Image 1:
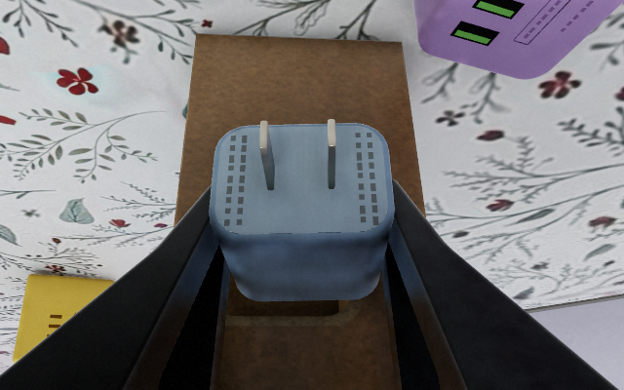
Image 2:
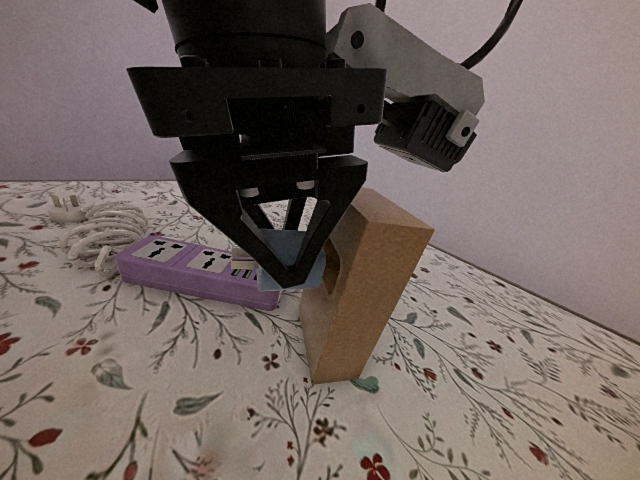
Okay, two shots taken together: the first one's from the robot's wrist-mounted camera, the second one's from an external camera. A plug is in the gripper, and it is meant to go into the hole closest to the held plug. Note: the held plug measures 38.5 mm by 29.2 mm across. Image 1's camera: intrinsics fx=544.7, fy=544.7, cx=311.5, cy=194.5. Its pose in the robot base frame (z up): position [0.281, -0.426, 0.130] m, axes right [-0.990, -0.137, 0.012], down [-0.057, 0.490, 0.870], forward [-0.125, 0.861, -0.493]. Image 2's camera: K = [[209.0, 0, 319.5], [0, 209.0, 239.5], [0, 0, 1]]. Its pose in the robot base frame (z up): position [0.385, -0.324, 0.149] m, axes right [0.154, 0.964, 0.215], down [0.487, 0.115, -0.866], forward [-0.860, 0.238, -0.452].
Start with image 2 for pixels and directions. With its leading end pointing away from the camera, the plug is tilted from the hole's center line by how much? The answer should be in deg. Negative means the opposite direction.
5

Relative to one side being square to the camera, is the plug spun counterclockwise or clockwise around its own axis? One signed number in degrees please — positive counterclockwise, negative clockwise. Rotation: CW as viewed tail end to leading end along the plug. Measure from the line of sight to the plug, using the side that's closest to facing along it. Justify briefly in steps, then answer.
Across its leading end, its midline runs from (311, 274) to (319, 240)
Square to the camera, that would run from (315, 279) to (315, 238)
So it's rolled about 35° clockwise
=> -35

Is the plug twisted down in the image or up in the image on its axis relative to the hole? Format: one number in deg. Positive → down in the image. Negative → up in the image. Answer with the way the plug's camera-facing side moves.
1

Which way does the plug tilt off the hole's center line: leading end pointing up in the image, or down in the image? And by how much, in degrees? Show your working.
Leading end at (315, 258)
50 mm back along its center line: (239, 258)
If it were straight, that would be at (240, 253)
The difference has a component of 4.3 px down in the image
At about 1.59 px/mm, that's 4.3 / 1.59 = 2.7 mm
Its tail end leans asin(2.7 / 50) = 3° that way, so its leading end points up in the image
=> Up, 3°

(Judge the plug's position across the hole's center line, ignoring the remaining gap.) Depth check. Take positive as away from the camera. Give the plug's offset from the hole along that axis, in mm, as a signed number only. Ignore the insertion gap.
+6.3

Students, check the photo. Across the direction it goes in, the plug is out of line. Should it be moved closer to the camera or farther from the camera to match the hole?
Closer
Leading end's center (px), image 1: (307, 251)
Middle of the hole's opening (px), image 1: (280, 264)
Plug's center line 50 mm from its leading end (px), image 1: (298, 147)
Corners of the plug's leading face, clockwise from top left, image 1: (240, 205), (373, 203), (381, 301), (234, 303)
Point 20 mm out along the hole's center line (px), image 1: (282, 234)
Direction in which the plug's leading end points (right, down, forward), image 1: [0.02, 0.49, 0.87]
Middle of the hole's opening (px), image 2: (328, 263)
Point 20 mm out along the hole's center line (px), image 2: (299, 262)
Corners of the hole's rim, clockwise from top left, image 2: (326, 231), (342, 262), (330, 300), (317, 264)
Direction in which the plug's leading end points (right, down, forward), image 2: [0.93, 0.04, 0.37]
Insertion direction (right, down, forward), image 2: [0.95, 0.08, 0.29]
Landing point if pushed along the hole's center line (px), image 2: (325, 259)
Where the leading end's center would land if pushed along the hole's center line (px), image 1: (305, 261)

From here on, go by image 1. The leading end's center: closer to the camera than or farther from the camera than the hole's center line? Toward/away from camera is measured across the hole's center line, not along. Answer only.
Farther

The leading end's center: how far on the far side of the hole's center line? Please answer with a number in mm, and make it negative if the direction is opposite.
1.7
